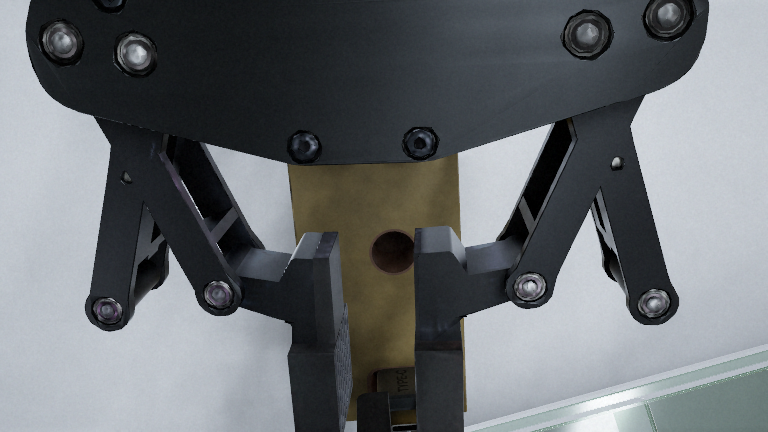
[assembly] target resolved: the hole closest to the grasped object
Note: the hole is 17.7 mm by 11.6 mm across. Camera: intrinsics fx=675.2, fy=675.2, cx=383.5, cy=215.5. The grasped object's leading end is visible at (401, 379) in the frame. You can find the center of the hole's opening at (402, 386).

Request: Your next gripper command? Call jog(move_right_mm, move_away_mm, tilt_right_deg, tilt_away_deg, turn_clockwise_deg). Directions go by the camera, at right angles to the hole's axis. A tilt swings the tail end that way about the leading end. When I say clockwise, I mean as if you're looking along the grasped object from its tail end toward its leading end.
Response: jog(0.2, 3.2, 0, 5, 0)

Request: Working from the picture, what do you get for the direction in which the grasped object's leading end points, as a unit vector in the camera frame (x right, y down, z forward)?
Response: [-0.03, -0.21, 0.98]

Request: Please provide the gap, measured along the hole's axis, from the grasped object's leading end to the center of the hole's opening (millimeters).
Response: 1.6

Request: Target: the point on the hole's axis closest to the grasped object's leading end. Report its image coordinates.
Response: (403, 389)

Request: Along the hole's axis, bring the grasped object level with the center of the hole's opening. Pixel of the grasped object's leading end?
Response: (400, 376)

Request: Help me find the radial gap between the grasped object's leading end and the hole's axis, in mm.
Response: 3.2
